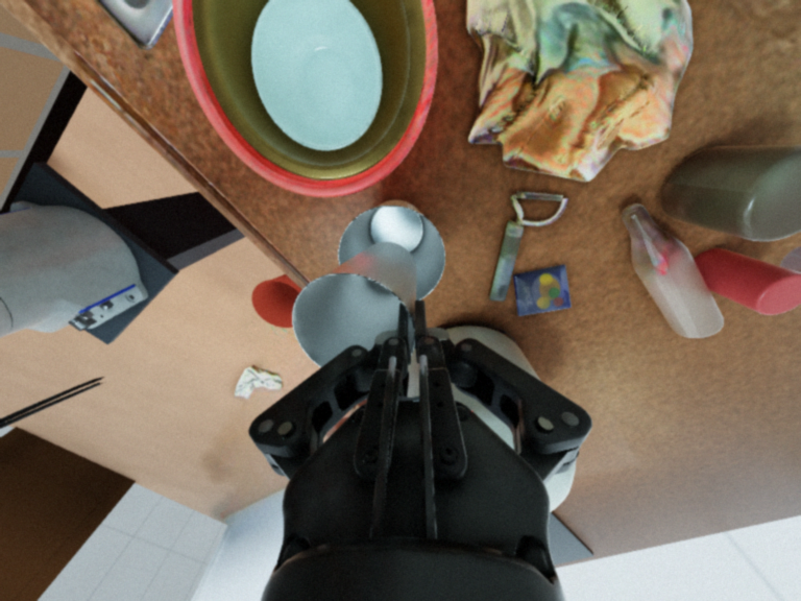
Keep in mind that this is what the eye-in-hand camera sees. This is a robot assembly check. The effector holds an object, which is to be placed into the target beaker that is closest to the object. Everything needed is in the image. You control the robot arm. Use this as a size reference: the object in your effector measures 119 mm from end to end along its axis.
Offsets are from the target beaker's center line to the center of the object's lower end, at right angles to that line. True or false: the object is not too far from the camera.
False
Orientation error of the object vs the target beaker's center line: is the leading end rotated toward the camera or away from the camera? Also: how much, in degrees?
away, 1°
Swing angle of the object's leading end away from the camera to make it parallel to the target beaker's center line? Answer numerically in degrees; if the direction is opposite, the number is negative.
-1
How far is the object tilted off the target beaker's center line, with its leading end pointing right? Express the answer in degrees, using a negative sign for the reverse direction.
+8
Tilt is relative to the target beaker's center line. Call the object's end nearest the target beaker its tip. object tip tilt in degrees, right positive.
8
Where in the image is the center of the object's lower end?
(388, 269)
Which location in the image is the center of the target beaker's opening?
(391, 261)
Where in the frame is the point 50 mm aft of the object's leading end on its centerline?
(377, 288)
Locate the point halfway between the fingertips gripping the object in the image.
(412, 313)
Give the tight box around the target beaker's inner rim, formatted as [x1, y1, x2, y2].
[339, 206, 444, 306]
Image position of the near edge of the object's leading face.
(393, 242)
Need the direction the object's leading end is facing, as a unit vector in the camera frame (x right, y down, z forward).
[0.15, -0.44, 0.89]
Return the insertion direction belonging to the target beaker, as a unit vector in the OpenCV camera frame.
[0.03, -0.49, 0.87]
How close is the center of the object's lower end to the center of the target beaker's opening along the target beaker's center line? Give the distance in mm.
Can't tell exactly from this far: about 0 to 29 mm. A closer look would help.
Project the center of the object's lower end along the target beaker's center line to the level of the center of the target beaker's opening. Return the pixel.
(389, 265)
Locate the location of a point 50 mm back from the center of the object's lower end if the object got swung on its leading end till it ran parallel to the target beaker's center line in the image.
(384, 291)
